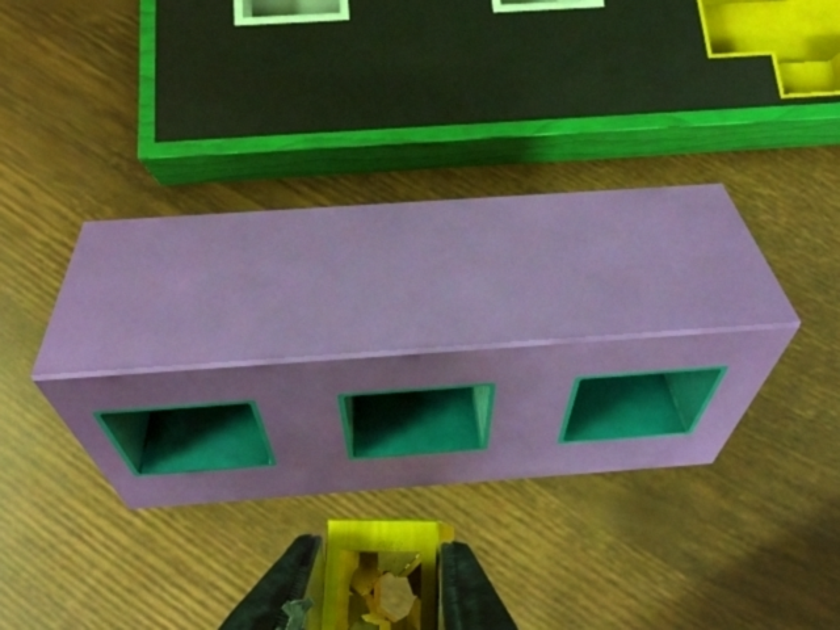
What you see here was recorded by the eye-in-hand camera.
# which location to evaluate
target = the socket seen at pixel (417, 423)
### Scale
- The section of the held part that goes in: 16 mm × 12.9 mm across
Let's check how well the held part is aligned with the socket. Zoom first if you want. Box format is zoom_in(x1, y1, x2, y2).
zoom_in(180, 270, 540, 630)
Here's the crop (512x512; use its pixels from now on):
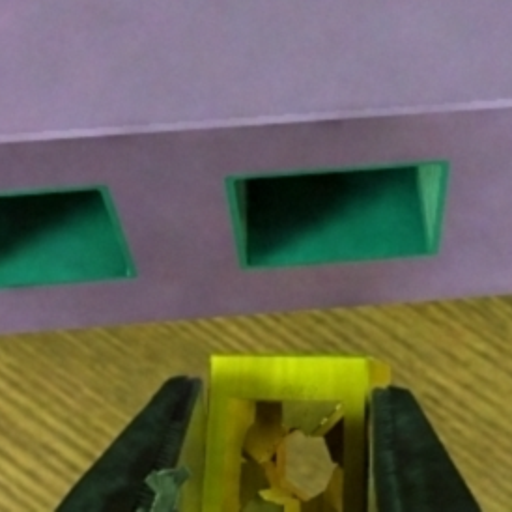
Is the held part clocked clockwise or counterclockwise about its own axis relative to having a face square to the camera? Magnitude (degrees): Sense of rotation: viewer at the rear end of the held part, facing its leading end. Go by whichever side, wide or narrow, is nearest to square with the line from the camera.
Counterclockwise, 14°
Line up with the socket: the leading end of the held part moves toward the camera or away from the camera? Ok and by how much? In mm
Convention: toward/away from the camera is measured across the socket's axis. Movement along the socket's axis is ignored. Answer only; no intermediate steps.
Toward, 13.1 mm
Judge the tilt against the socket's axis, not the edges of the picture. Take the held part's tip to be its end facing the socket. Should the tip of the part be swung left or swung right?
It should be swung left.
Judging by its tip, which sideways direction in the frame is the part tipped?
Right
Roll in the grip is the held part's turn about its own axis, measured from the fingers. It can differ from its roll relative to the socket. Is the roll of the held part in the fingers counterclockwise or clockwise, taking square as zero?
Counterclockwise
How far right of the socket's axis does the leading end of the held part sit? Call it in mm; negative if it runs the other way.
-4.5
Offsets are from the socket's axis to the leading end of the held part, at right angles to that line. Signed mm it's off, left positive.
4.5 mm
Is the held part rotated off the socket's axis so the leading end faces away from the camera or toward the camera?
Toward
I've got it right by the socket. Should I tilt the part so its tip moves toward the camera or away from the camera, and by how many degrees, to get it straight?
Tip away from the camera, 20°
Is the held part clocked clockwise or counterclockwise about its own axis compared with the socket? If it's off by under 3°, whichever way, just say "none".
Counterclockwise
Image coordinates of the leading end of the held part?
(304,358)
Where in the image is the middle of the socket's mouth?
(338,218)
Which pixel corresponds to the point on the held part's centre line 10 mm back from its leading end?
(300,462)
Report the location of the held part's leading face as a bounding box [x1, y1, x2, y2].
[209, 352, 390, 363]
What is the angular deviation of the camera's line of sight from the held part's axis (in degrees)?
87°
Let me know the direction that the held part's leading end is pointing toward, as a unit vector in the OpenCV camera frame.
[0.03, -0.94, 0.34]
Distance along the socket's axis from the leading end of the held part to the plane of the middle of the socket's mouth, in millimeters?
8.3 mm
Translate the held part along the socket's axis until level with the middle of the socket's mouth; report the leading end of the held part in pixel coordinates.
(299,285)
